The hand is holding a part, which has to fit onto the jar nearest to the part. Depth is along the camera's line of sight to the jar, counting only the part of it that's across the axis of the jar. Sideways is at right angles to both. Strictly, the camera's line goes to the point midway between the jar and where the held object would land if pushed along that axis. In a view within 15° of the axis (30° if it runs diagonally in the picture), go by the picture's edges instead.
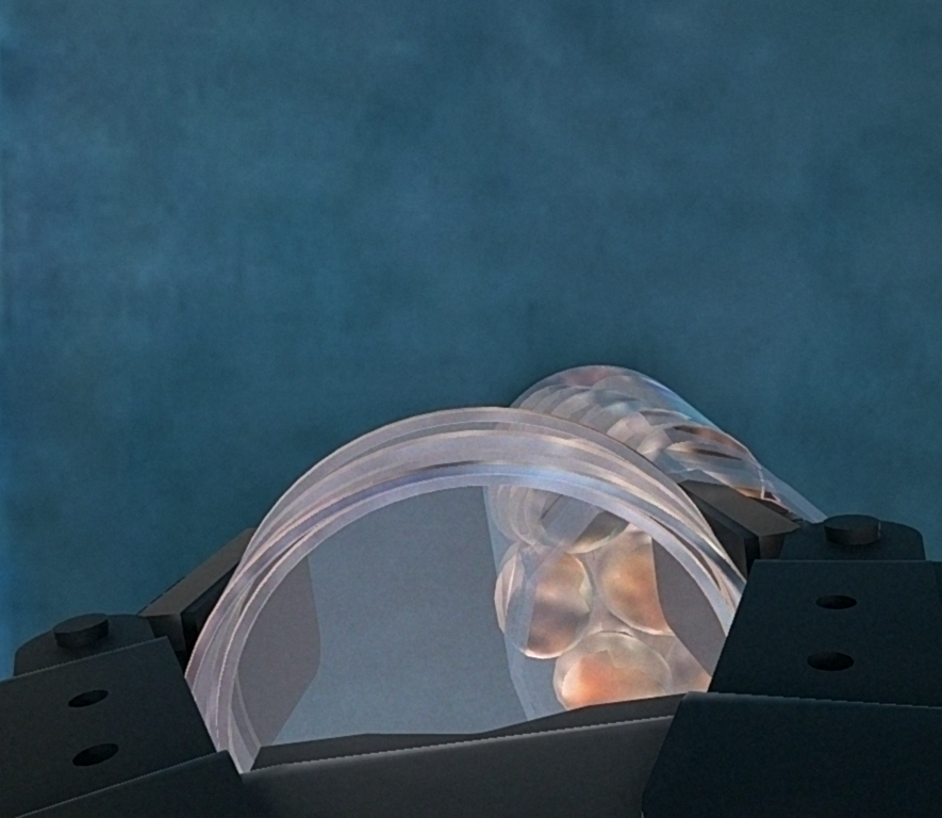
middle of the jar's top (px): (701, 655)
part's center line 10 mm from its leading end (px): (488, 707)
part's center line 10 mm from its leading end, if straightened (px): (487, 697)
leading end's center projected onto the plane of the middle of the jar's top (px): (477, 598)
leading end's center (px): (483, 655)

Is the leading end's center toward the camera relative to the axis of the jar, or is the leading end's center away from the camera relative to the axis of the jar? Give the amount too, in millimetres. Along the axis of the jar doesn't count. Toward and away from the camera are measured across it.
toward, 18.3 mm
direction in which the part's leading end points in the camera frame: [-0.03, -0.24, 0.97]

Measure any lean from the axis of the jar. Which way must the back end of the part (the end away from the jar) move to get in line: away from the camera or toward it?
Toward it

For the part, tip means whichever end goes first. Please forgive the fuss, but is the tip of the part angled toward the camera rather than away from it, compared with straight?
Yes

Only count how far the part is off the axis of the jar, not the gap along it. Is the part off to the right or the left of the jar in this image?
The left

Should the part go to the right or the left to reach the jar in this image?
The right
